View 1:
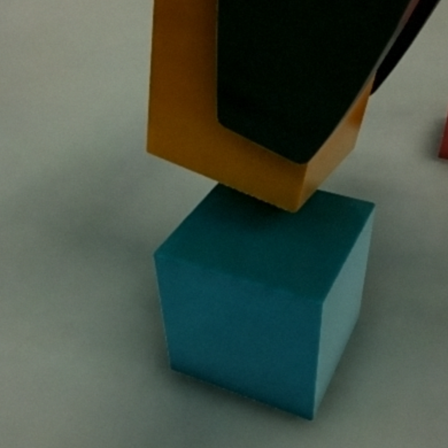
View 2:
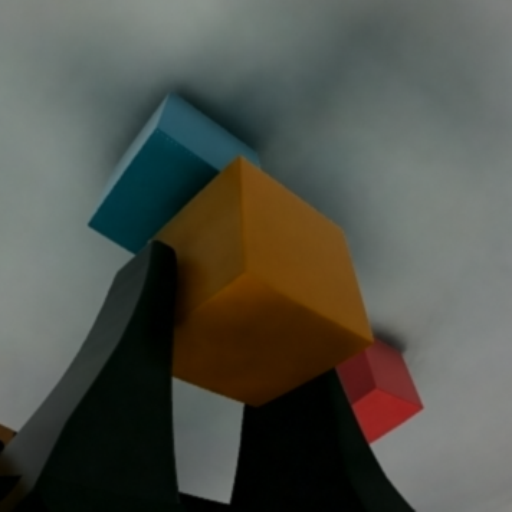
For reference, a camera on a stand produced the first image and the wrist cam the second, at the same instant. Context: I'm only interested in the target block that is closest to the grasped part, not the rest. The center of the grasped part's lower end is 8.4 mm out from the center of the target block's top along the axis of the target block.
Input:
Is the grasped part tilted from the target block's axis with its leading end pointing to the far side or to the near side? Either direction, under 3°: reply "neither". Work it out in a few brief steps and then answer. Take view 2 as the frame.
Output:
If it were straight, the grasped part would be seen about 34° from end-on
It's seen about 43° from end-on
Its back end leans 43 - 34 = 9° to the far side, so its leading end points to the near side
Answer: near side
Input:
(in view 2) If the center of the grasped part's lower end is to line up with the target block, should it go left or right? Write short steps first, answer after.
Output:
Leading end at [245, 236], target block at [174, 217]
Gap along the axis ≈ 8.4 mm
Pushed straight on, it lands at [243, 220]
Its miss has a component of 69.2 px right
Scale that way ≈ 3.34 px/mm
Offset = 69.2 / 3.34 = 20.7 mm
Answer: left
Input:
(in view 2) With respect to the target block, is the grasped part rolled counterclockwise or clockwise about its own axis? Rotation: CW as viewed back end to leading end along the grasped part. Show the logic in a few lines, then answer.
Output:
Across its leading end, its midline runs from [189, 200] to [293, 266]
Matched to the target block, that would run from [187, 202] to [296, 264]
So it's rolled about 3° clockwise
Answer: clockwise
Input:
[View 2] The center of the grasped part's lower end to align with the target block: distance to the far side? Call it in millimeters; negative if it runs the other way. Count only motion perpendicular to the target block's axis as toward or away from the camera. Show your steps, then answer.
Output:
View 2: leading end at [245, 236], target block at [174, 217]
View 1: leading end at [255, 151], target block at [269, 225]
Let g be the gap along the axis, d the offset away from view 2's camera, and s the offset to the right in view 2
s ≈ 20.7 mm
In view 2 it looks 2.5 mm out along the axis: 0.53 g + 0.84 d - 0.12 s = 2.5
In view 1 it looks 18.7 mm out along the axis: 0.81 g + 0.13 d + 0.57 s = 18.7
Solving: g = 8.4 mm, d = 0.6 mm
Answer: -0.6
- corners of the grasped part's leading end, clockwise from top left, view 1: [143, 152], [224, 102], [354, 149], [294, 215]
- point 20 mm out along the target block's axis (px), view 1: [270, 149]
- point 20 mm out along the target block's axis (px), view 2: [169, 257]
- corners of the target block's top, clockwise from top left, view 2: [156, 127], [270, 205], [191, 289], [84, 226]
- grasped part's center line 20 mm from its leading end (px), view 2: [248, 290]
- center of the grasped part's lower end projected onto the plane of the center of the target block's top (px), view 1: [255, 179]
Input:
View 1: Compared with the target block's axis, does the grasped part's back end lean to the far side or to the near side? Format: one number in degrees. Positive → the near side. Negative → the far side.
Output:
-1
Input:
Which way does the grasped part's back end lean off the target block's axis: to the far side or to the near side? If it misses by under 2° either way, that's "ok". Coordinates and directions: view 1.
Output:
ok
